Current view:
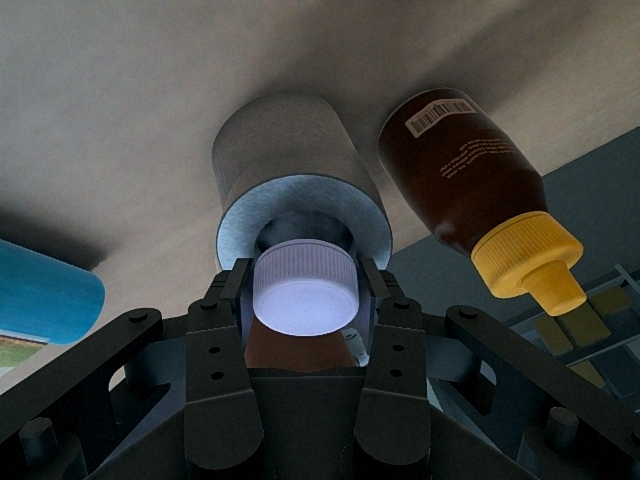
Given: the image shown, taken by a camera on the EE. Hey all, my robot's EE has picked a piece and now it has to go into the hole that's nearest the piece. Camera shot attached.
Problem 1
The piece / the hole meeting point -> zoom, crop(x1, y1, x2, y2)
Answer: crop(200, 130, 400, 330)
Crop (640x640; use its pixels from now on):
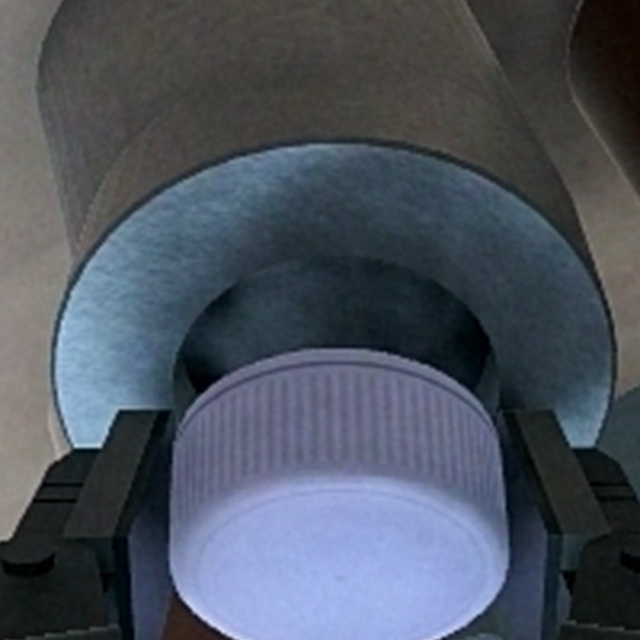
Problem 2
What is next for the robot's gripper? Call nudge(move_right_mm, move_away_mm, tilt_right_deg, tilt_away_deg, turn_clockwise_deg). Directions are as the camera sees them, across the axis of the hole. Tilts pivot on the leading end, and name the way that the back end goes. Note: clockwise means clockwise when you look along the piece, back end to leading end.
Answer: nudge(0.1, -4.6, 1, -11, 0)
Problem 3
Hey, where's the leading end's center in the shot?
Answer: (337, 453)
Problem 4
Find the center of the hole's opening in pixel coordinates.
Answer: (337, 394)
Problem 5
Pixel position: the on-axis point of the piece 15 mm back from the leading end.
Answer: (337, 550)
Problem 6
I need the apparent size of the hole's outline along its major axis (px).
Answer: 327 px
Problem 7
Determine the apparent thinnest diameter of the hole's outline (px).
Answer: 258 px
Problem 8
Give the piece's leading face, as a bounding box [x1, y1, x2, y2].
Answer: [174, 341, 497, 545]
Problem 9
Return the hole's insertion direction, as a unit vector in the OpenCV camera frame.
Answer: [-0.04, -0.58, 0.81]
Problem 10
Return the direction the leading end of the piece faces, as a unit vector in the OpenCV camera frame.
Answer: [-0.03, -0.73, 0.69]
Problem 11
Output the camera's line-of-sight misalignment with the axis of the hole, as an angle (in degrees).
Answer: 37.7 deg
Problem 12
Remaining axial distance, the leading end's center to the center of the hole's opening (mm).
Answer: 6.3 mm
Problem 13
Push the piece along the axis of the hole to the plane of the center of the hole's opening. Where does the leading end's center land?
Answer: (336, 422)
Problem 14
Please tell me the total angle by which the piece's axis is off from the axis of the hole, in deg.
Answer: 10.8 deg
